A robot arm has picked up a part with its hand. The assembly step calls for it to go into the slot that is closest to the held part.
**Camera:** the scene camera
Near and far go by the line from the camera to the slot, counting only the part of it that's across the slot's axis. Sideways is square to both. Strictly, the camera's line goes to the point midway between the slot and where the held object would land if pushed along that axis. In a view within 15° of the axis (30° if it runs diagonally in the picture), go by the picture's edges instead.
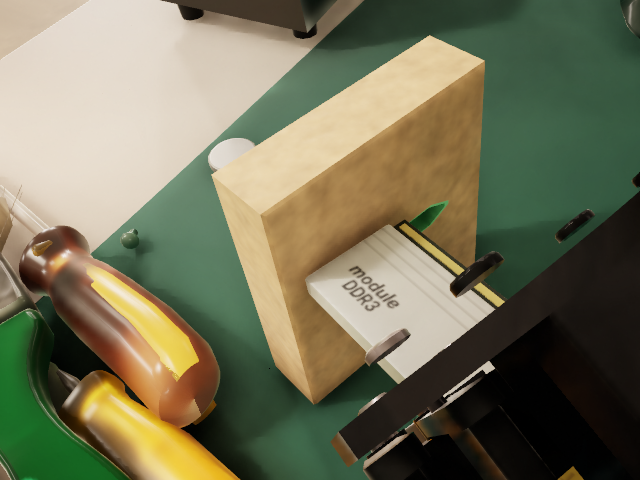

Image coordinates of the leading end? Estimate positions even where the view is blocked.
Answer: [356, 252]

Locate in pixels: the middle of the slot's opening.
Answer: [403, 236]

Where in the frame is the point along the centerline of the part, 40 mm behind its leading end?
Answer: [474, 356]

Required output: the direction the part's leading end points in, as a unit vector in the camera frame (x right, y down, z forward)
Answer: [-0.58, -0.53, 0.62]

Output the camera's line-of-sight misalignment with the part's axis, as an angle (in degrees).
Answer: 54 degrees

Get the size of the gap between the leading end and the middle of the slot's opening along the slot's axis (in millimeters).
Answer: 2.4 mm

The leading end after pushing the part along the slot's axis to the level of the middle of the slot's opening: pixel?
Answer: [349, 246]

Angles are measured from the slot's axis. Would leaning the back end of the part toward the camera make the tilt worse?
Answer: Yes

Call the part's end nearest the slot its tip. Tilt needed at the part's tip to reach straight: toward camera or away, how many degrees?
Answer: Toward, 4°

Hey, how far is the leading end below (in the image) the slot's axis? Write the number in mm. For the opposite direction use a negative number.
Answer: 10.3

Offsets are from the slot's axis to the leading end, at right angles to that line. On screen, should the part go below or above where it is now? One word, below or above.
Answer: above

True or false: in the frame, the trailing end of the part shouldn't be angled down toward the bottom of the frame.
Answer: True

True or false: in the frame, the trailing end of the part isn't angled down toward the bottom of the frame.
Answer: False

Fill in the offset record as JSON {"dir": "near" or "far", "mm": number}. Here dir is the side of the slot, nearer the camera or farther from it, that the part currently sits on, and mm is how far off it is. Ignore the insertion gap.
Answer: {"dir": "near", "mm": 18.4}

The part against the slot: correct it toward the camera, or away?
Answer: away
